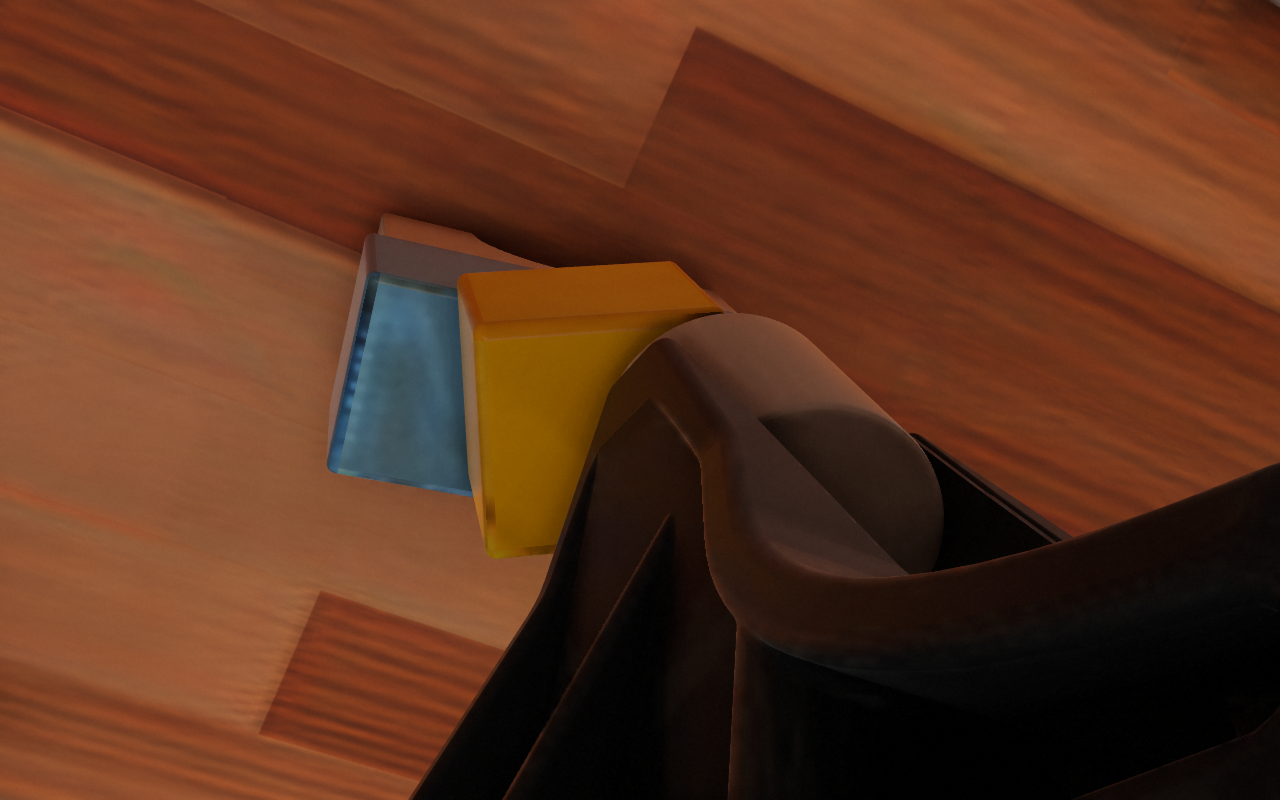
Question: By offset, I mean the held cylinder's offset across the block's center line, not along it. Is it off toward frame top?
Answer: Yes
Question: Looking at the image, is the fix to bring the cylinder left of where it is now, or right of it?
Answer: The fix is to bring it left.
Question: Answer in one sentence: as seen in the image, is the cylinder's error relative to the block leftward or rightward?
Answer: Its error is rightward.
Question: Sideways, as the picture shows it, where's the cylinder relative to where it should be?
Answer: Too far right
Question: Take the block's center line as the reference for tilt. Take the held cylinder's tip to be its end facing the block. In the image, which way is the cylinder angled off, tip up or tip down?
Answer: Tip up
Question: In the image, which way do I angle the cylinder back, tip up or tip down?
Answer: Tip down
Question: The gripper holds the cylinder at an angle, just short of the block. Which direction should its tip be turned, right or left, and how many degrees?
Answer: Right, 2 degrees
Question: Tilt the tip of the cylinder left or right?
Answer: Right
